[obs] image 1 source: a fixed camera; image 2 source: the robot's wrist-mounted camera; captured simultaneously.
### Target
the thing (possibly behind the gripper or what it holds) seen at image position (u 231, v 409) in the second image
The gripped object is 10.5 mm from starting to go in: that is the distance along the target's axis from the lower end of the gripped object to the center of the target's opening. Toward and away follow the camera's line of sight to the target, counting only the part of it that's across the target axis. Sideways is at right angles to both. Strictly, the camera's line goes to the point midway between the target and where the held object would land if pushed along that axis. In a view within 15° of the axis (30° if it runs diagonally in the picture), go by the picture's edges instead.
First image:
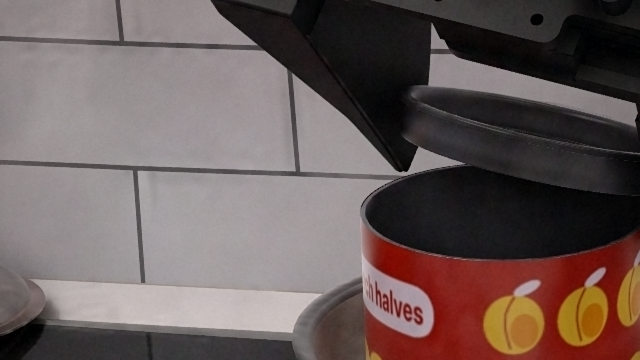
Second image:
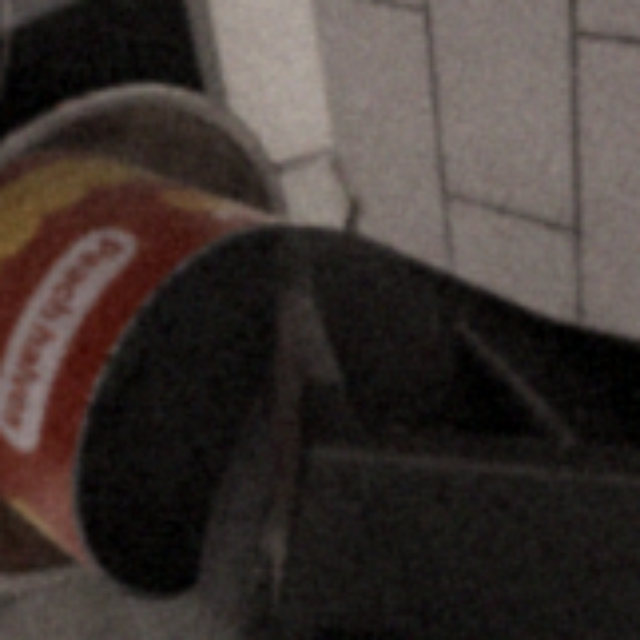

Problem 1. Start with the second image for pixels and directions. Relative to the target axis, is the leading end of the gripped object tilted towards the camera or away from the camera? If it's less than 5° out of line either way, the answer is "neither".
Towards

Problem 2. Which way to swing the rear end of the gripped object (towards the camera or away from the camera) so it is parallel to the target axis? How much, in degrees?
Towards, 16°

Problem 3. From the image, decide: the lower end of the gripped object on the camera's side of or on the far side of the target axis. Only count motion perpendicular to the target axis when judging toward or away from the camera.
Far side

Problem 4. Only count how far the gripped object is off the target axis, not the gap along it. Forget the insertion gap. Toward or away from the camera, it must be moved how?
Toward the camera

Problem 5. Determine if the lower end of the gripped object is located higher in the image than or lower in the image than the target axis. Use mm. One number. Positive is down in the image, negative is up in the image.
+0.7

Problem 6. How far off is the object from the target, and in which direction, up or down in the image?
0.7 mm down
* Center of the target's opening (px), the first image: (503, 210)
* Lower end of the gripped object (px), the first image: (533, 162)
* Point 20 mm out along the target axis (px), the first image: (501, 125)
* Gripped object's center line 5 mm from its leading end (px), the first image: (538, 140)
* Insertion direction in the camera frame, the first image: [0.05, 0.94, 0.33]
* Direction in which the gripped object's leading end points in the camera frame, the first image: [-0.20, 0.97, 0.17]
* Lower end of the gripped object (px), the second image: (297, 451)
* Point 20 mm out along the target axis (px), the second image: (323, 460)
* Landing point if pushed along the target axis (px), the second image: (251, 426)
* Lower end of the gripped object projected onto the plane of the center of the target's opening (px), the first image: (534, 206)
